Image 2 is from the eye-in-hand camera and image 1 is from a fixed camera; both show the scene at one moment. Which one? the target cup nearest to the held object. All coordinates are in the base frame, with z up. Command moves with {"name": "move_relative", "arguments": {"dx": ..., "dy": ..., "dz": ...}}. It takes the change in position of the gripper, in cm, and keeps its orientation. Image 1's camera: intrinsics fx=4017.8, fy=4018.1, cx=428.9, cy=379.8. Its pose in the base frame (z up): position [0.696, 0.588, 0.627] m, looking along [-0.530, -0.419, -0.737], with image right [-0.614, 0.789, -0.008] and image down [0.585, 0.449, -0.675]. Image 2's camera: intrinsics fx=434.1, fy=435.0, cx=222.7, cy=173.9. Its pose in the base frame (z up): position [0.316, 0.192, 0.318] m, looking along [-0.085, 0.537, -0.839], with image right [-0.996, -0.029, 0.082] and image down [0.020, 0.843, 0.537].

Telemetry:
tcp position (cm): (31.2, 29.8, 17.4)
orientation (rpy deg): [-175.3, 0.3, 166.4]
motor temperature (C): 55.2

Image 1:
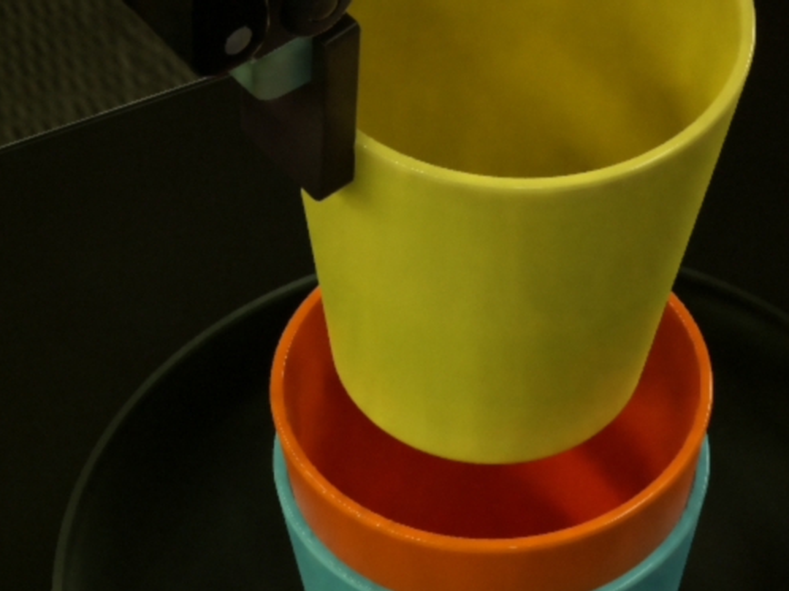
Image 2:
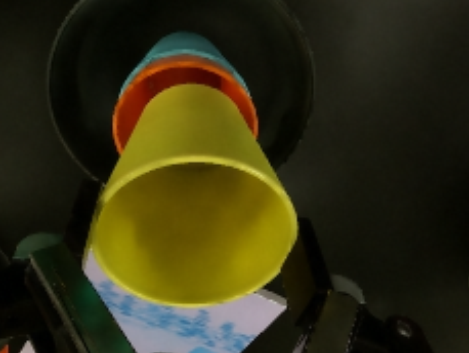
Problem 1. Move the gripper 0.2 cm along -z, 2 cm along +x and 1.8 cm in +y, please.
{"name": "move_relative", "arguments": {"dx": 2.0, "dy": 1.8, "dz": -0.2}}

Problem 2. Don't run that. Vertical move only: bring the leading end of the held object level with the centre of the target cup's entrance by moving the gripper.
{"name": "move_relative", "arguments": {"dx": 0.0, "dy": 0.0, "dz": -0.4}}
